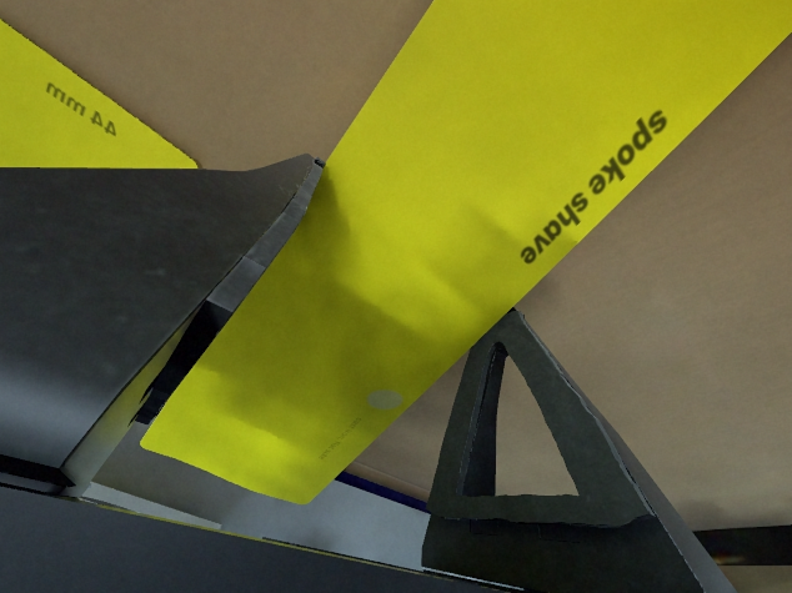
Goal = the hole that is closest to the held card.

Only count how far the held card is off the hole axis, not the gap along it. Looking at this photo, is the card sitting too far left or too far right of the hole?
It's sitting too far right.
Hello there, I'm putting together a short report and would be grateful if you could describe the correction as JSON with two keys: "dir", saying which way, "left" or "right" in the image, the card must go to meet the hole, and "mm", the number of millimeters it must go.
{"dir": "left", "mm": 2}
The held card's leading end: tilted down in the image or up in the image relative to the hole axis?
Down
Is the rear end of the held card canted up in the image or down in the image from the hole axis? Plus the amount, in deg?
21° up
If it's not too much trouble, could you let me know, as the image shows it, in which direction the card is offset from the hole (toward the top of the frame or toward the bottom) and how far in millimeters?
Toward the bottom of the frame, 1 mm
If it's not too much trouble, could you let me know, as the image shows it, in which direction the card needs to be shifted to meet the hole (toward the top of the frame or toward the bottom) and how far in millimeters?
Toward the top of the frame, 1 mm
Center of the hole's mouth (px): [133, 513]
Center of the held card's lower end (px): [228, 479]
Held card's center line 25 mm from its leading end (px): [258, 445]
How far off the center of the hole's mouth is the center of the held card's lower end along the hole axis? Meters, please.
Unclear from nearly end-on: roughly 0.151 to 0.185 m. A look from the side would help.
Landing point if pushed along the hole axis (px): [135, 516]
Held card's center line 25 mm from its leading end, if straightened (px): [255, 469]
